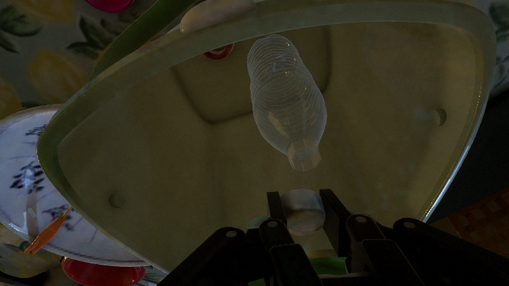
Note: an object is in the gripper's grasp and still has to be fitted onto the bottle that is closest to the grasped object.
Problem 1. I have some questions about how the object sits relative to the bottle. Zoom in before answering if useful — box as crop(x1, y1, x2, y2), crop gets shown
crop(240, 90, 370, 220)
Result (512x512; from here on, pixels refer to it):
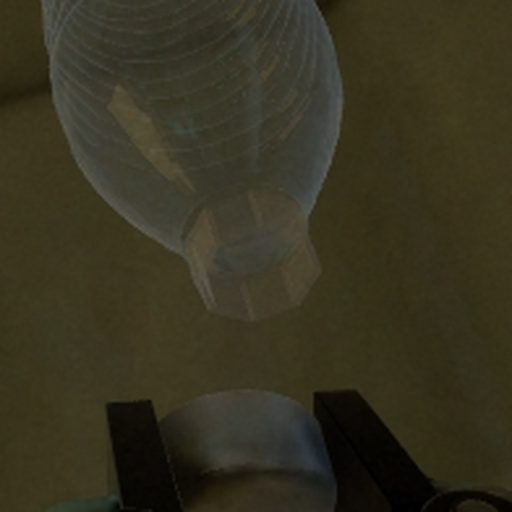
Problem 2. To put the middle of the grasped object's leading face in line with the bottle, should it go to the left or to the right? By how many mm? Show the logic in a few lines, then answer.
Leading end at (231, 446), bottle at (257, 275)
Gap along the axis ≈ 34.0 mm
Pushed straight on, it lands at (194, 299)
Its miss has a component of 66.9 px to the left
Scale that way ≈ 5.63 px/mm
Offset = 66.9 / 5.63 = 11.9 mm
=> right, 11.9 mm
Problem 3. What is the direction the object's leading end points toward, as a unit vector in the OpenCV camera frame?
[-0.04, -0.63, 0.78]
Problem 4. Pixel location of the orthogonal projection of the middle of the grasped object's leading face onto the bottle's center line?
(305, 420)
